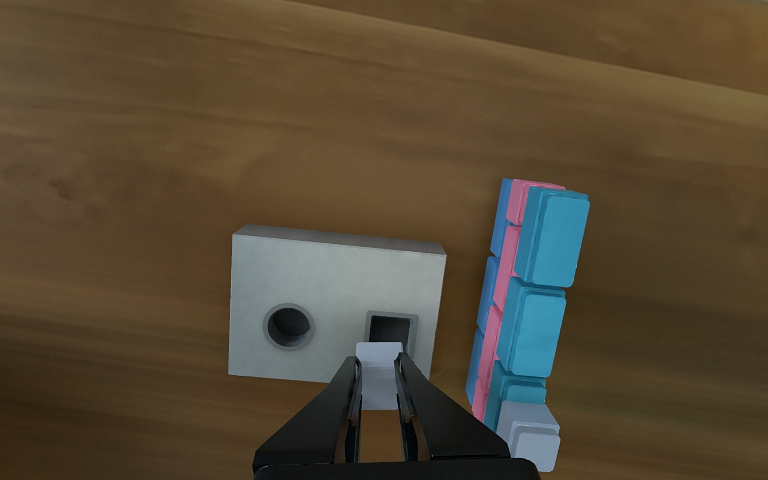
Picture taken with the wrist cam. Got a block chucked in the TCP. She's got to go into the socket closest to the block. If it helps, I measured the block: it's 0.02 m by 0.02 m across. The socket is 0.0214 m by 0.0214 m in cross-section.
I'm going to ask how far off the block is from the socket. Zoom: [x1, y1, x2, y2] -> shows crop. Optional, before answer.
[320, 290, 450, 420]
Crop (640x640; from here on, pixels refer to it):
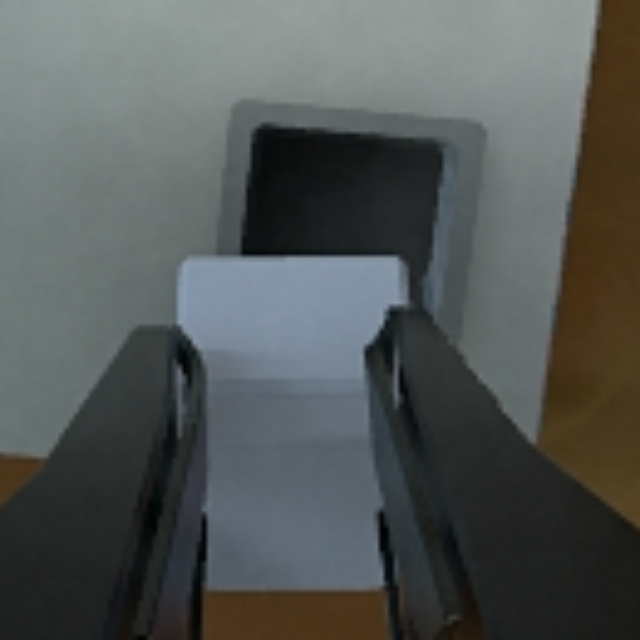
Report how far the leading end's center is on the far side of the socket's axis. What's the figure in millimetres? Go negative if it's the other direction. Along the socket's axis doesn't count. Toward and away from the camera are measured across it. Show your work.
Leading end at (292, 341), socket at (346, 229)
Gap along the axis ≈ 28.4 mm
Pushed straight in, it lands at (289, 208)
Its miss has a component of 24.0 px to the near side
Scale that way ≈ 8.98 px/mm
Offset = 24.0 / 8.98 = 2.7 mm
=> -2.7
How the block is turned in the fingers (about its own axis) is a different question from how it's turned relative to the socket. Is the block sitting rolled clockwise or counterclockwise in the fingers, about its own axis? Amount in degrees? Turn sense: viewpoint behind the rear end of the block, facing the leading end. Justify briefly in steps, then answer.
Across its leading end, its midline runs from (181, 342) to (402, 340)
Square in the fingers, that would run from (181, 344) to (402, 338)
So it's rolled about 2° clockwise
=> Clockwise, 2°
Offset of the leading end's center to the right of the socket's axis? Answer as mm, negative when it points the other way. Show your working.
Leading end at (292, 341), socket at (346, 229)
Gap along the axis ≈ 28.4 mm
Pushed straight in, it lands at (289, 208)
Its miss has a component of 55.9 px left
Scale that way ≈ 9.7 px/mm
Offset = 55.9 / 9.7 = 5.8 mm
=> -5.8
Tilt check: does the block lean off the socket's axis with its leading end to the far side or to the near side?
Near side
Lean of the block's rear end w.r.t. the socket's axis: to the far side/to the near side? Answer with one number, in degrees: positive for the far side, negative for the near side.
+15
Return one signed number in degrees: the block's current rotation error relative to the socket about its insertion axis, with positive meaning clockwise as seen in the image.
-6
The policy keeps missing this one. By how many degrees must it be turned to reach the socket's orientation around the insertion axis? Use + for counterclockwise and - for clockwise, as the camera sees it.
-6°
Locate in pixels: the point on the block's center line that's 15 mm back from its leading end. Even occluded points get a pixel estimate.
(295, 465)
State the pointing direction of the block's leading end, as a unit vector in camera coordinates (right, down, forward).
[-0.03, -0.46, 0.89]
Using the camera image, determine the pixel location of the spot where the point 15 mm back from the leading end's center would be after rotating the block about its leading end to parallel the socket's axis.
(293, 428)
